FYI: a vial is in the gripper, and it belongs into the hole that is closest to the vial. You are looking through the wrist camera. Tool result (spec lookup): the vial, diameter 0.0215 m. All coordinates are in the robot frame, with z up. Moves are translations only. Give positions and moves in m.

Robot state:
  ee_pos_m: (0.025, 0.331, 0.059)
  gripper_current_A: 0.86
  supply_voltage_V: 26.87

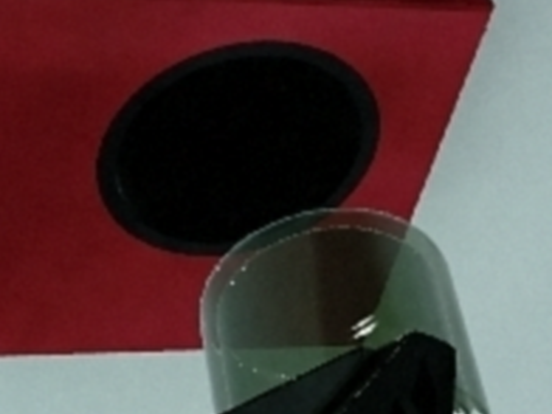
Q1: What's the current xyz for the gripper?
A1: (0.025, 0.331, 0.059)
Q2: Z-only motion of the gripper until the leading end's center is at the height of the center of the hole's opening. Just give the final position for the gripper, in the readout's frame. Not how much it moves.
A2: (0.025, 0.331, 0.043)
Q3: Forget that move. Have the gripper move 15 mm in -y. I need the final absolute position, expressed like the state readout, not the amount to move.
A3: (0.025, 0.316, 0.059)
